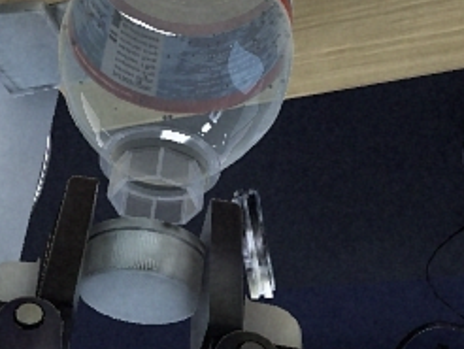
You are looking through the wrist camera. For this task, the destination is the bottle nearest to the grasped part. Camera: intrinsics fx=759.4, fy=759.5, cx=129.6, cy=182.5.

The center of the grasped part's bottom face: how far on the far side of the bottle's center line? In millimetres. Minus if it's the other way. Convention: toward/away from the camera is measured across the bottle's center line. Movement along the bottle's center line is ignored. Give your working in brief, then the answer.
Leading end at (145, 250), bottle at (154, 202)
Gap along the axis ≈ 16.4 mm
Pushed straight on, it lands at (153, 190)
Its miss has a component of 11.6 px nearer to the camera
Scale that way ≈ 2.27 px/mm
Offset = 11.6 / 2.27 = 5.1 mm
So: -5.1
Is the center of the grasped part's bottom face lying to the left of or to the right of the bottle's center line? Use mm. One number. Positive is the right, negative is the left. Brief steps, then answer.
Leading end at (145, 250), bottle at (154, 202)
Gap along the axis ≈ 16.4 mm
Pushed straight on, it lands at (153, 190)
Its miss has a component of 2.4 px to the left
Scale that way ≈ 4.15 px/mm
Offset = 2.4 / 4.15 = 0.6 mm
So: -0.6
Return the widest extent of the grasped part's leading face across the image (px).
127 px
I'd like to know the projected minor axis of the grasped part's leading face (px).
62 px
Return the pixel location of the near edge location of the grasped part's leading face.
(149, 217)
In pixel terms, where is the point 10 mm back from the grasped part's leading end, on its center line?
(139, 290)
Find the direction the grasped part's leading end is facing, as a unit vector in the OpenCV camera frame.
[0.13, -0.82, 0.56]
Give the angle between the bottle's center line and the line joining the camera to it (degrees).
57°
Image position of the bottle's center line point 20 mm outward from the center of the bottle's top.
(144, 275)
